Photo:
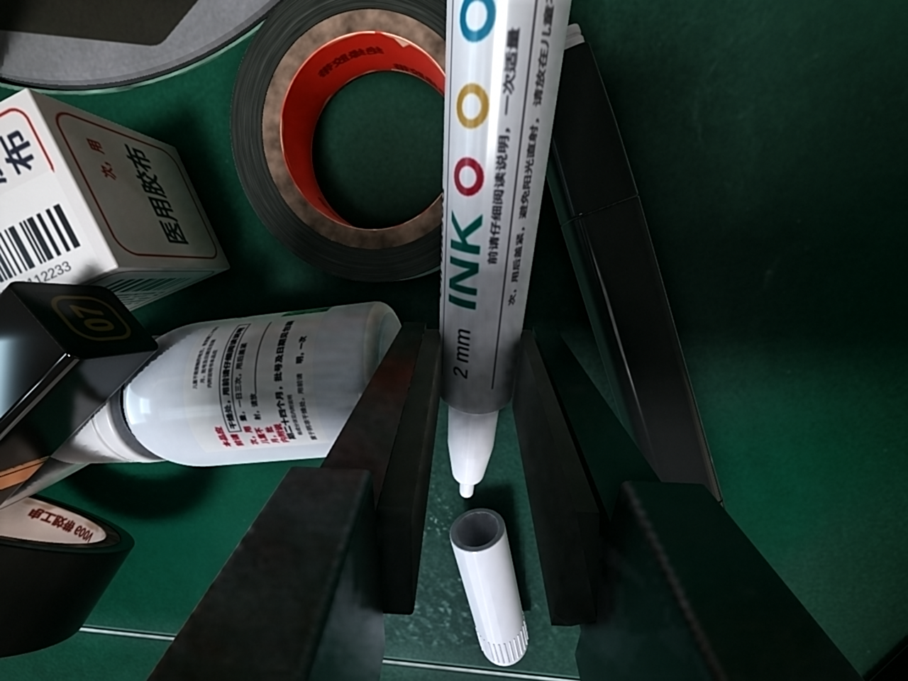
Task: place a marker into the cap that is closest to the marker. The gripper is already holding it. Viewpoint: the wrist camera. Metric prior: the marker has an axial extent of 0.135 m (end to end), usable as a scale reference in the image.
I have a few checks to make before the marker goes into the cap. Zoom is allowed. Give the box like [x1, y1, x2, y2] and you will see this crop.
[350, 420, 570, 640]
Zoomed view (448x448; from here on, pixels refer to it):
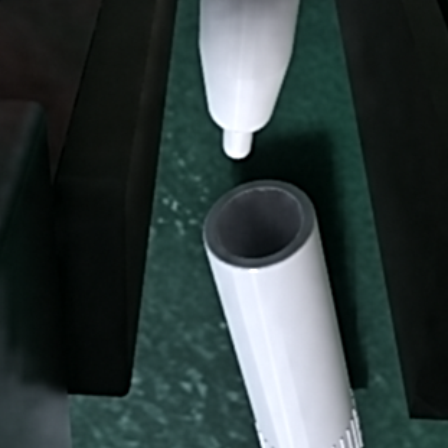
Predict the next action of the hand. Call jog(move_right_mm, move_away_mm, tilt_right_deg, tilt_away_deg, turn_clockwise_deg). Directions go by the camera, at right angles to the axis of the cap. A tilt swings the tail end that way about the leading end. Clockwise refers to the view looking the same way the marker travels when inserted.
jog(0.6, 3.1, -12, 15, 0)
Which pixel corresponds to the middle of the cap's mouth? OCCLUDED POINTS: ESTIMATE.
[258, 221]
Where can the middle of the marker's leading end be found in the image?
[236, 152]
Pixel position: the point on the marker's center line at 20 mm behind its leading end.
[246, 30]
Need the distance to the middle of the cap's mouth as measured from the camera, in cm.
11.3 cm
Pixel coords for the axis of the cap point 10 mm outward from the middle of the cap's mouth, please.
[243, 158]
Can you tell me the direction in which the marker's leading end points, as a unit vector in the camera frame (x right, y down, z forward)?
[-0.04, 0.85, 0.52]
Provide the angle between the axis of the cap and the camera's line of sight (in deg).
46 deg
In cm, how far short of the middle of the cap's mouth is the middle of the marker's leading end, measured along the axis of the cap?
1.4 cm
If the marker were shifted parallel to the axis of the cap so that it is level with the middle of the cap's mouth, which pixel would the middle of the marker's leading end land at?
[258, 240]
